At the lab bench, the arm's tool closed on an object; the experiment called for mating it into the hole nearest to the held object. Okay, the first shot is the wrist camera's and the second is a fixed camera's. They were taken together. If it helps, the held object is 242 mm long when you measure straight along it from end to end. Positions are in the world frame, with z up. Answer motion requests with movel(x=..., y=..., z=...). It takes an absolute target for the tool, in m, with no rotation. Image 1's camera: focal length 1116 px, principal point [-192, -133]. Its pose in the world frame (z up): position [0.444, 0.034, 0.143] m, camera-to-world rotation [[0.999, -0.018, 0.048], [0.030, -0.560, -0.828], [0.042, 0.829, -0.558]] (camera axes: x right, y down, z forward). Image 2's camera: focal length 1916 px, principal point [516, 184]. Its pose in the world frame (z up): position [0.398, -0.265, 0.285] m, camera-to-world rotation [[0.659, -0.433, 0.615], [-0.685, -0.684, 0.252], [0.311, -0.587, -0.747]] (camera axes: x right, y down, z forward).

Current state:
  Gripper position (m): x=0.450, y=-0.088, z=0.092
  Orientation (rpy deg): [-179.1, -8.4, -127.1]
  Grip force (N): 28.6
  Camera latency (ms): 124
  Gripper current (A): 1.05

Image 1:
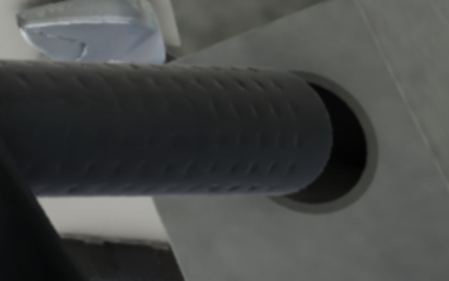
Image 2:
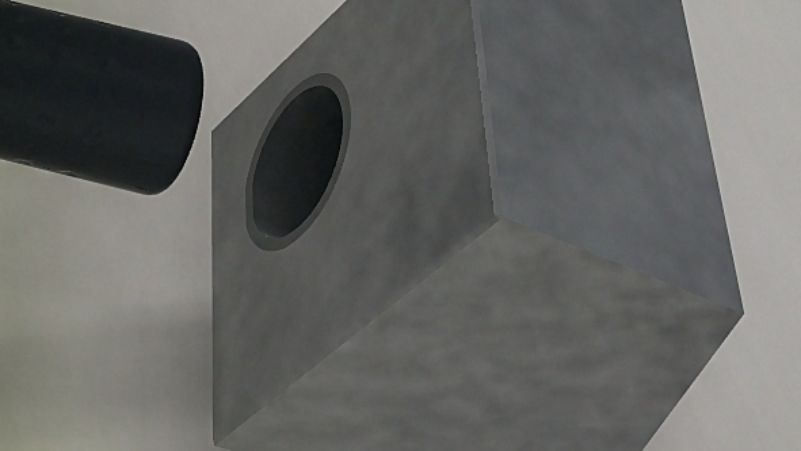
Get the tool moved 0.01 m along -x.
movel(x=0.440, y=-0.088, z=0.092)
